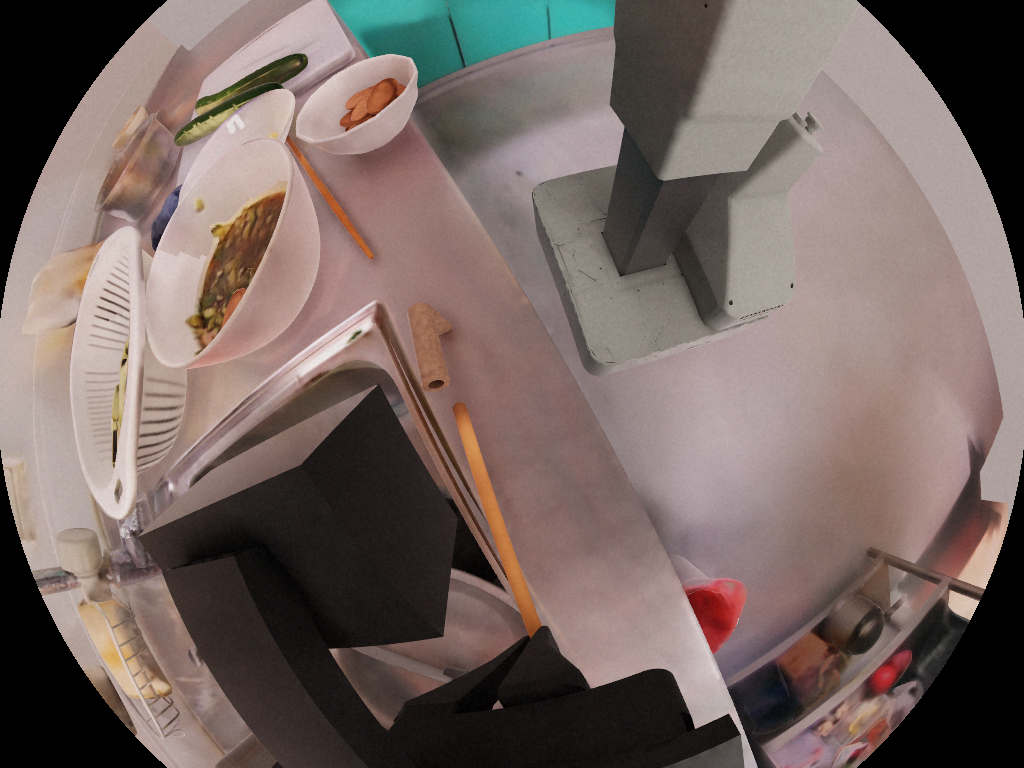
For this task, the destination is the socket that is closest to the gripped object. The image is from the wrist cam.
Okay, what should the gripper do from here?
Shift the gripped object 8 mm to the left and 12 mm toward the viewer. Then guide it straight in.
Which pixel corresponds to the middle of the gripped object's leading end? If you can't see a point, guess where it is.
(458, 404)
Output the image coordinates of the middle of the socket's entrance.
(436, 384)
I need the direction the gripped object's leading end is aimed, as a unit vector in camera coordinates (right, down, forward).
[-0.32, -0.85, 0.42]
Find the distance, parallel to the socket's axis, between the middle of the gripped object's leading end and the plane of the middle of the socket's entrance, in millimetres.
8 mm
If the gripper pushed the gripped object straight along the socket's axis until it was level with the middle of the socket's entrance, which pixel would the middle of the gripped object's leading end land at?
(454, 391)
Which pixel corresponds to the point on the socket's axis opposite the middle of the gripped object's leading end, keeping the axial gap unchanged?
(439, 398)
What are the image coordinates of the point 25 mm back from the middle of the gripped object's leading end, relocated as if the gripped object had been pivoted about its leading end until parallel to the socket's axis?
(471, 450)
